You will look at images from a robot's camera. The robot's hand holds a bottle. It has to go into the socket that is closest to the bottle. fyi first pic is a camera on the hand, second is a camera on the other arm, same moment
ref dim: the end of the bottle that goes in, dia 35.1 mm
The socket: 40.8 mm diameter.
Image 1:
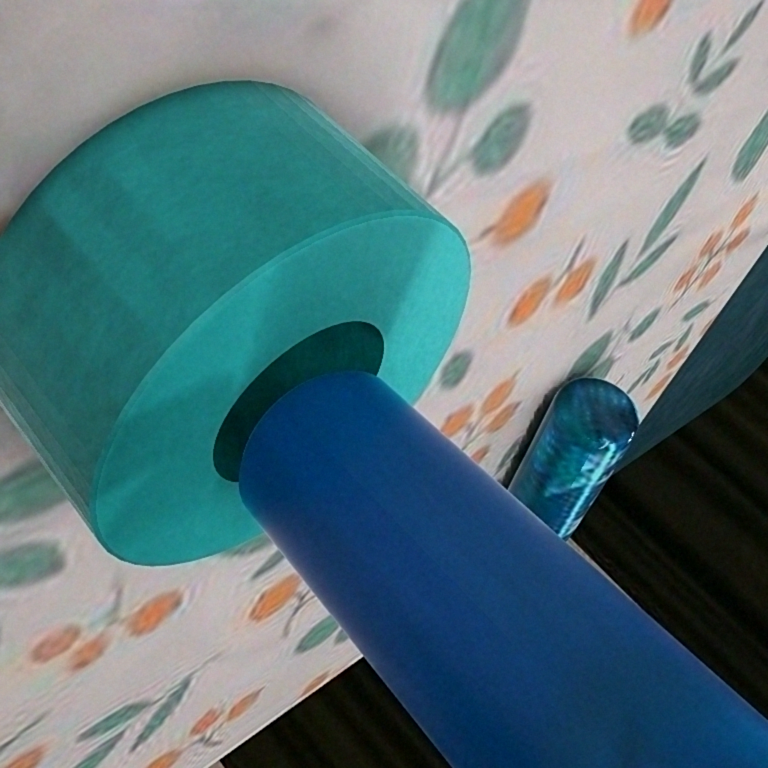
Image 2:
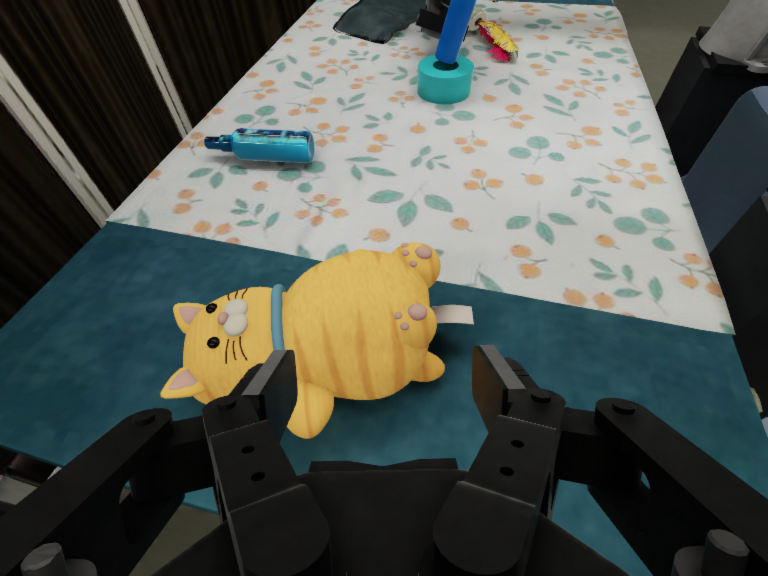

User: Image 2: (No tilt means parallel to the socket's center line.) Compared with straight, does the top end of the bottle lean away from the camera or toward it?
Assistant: away
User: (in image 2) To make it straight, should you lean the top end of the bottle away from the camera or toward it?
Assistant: toward
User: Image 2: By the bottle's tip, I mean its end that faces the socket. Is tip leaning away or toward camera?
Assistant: toward
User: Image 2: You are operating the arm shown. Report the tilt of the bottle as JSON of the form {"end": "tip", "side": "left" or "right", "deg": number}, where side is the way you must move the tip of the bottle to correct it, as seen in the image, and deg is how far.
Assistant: {"end": "tip", "side": "right", "deg": 14}
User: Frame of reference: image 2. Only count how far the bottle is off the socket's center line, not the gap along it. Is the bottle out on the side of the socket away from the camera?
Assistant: Yes
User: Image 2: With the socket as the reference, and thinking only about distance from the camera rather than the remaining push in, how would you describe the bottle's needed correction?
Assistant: Closer to the camera
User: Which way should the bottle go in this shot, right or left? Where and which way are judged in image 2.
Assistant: It should go right.
